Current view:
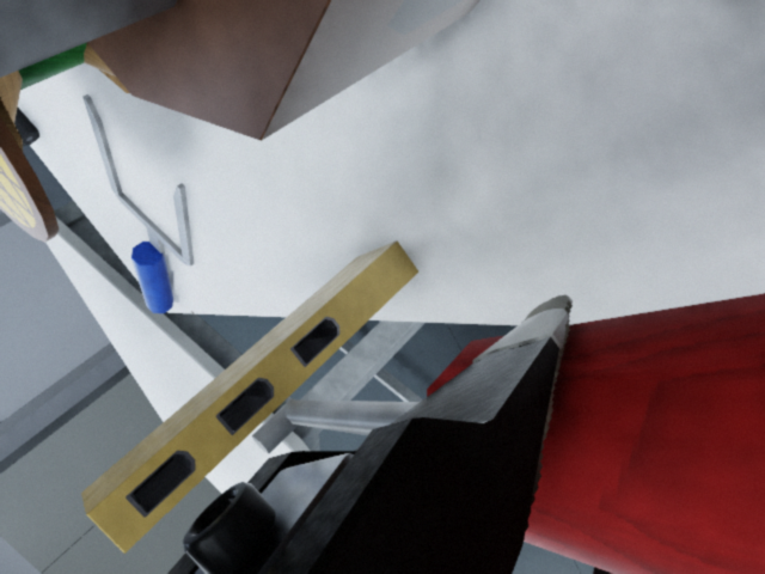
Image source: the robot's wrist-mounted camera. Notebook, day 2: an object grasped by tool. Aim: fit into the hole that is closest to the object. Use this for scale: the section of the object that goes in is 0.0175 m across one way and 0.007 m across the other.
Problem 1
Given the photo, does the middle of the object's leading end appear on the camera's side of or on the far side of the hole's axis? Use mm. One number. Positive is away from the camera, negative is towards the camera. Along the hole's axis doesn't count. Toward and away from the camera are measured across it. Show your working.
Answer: Leading end at [278, 423], hole at [247, 403]
Gap along the axis ≈ 20.4 mm
Pushed straight in, it lands at [257, 419]
Its miss has a component of 13.0 px away from the camera
Scale that way ≈ 2.87 px/mm
Offset = 13.0 / 2.87 = 4.5 mm
Answer: 4.5

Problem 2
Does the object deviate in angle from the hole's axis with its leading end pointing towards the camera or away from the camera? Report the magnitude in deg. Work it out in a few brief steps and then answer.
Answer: If it were straight, the object would be seen about 21° from end-on
It's seen about 15° from end-on
Its tail end leans 21 - 15 = 6° towards the camera, so its leading end points away from the camera
Answer: away, 6 degrees

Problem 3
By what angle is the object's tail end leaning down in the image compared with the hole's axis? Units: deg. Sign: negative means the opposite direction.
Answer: -1
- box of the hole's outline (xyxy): [221, 380, 270, 431]
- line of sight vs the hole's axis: 17 degrees
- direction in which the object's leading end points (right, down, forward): [-0.43, 0.18, 0.88]
